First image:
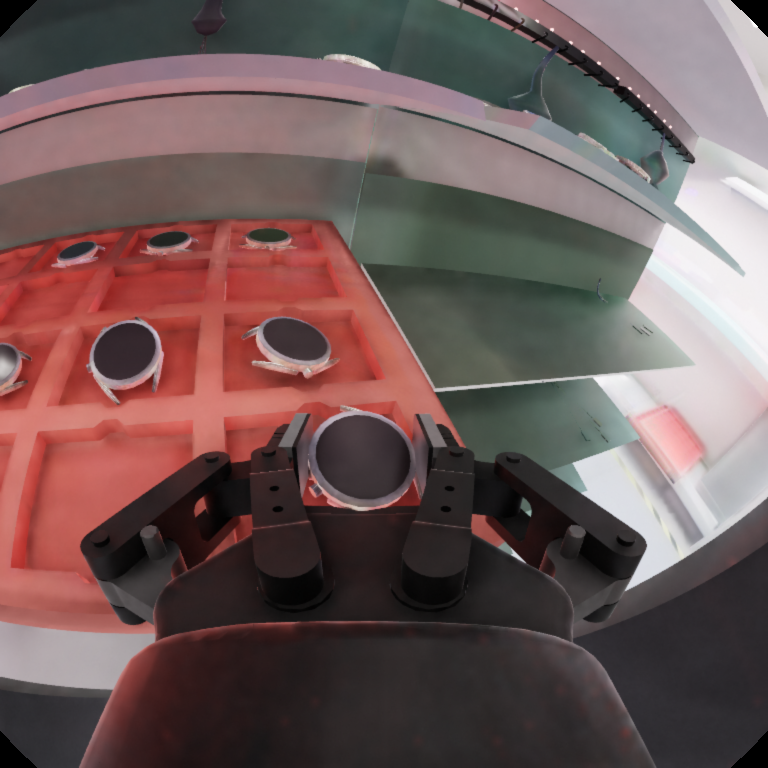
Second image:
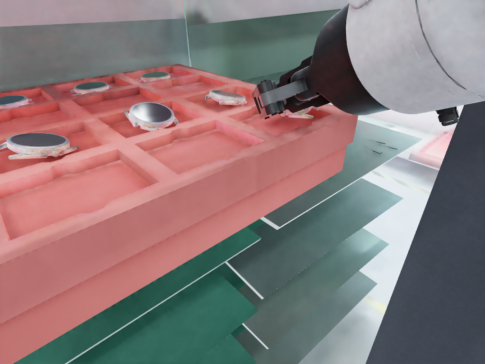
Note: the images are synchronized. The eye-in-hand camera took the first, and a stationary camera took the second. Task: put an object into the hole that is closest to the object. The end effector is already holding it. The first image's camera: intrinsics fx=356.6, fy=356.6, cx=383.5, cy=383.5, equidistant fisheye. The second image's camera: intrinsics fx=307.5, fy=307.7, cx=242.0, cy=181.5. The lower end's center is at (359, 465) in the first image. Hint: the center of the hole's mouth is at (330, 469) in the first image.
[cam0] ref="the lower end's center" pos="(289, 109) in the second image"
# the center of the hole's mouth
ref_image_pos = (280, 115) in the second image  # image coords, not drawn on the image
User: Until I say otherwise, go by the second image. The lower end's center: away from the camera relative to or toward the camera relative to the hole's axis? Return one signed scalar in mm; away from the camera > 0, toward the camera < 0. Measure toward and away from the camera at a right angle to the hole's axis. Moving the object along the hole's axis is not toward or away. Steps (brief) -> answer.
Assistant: The second image: lower end at (289, 109), hole at (280, 115)
The first image: lower end at (359, 465), hole at (330, 469)
Let g be the gap along the axis, d the offset away from the second image's camera, and s the offset to the right in the second image
s ≈ 9.9 mm
In the second image it looks 6.3 mm out along the axis: 0.94 g + 0.33 d = 6.3
In the first image it looks 4.2 mm out along the axis: 0.54 g + 0.75 d - 0.38 s = 4.2
Solving: g = 4.0 mm, d = 7.7 mm
=> +7.7

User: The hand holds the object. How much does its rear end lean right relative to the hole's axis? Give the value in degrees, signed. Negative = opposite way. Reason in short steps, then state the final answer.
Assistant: Lower end at (289, 109)
10 mm back along its center line: (290, 101)
If it were straight, that would be at (290, 100)
The difference has a component of 0.5 px right
At about 0.93 px/mm, that's 0.5 / 0.93 = 0.5 mm
Its rear end leans asin(0.5 / 10) = 3° that way, so its lower end points left
=> +3

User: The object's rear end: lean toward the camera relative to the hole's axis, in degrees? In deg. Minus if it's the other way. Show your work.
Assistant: If it were straight, the object would be seen about 72° from end-on
It's seen about 66° from end-on
Its rear end leans 72 - 66 = 6° toward the camera, so its lower end points away from the camera
=> +6
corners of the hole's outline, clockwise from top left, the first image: (222, 410), (394, 394), (456, 528), (239, 575)
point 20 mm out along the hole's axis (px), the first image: (335, 443)
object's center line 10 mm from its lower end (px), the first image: (363, 455)
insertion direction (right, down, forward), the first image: [-0.22, 0.71, 0.67]
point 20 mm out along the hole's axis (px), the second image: (281, 96)
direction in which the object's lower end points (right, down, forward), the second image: [-0.04, 0.79, 0.61]
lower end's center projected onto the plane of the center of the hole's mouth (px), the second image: (289, 113)
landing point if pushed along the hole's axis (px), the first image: (358, 470)

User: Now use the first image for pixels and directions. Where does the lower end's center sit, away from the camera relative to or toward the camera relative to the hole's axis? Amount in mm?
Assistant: 3.3 mm away
